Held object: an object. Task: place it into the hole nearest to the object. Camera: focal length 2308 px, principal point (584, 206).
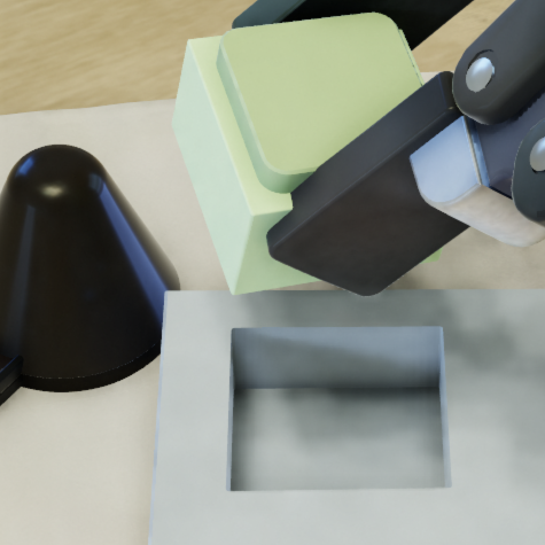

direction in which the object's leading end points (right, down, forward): [-0.25, 0.60, 0.76]
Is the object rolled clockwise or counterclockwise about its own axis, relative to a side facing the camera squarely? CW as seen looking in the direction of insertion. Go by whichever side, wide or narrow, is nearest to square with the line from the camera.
counterclockwise
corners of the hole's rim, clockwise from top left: (231, 327), (443, 326), (451, 487), (225, 491)
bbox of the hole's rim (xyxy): [225, 326, 451, 491]
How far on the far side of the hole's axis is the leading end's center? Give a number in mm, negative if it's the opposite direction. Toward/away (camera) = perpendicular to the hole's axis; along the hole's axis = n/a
13.5
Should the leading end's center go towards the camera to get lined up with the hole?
yes
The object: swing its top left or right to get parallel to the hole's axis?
left
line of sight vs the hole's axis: 42 deg
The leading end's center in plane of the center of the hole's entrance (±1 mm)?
no
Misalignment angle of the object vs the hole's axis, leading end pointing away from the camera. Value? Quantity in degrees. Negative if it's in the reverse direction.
9
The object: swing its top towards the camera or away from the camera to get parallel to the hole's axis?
away
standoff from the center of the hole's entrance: 32.2 mm
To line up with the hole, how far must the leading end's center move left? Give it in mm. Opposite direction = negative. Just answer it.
-5.1
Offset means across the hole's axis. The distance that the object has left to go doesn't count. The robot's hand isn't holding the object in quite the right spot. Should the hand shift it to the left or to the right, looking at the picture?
It should shift it to the right.
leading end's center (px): (304, 192)
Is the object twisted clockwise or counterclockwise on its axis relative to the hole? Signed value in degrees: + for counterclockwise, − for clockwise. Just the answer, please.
18
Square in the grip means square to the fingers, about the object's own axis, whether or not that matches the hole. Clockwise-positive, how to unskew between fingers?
+9°
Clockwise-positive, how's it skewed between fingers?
-9°
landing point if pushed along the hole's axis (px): (305, 341)
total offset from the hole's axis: 14.4 mm
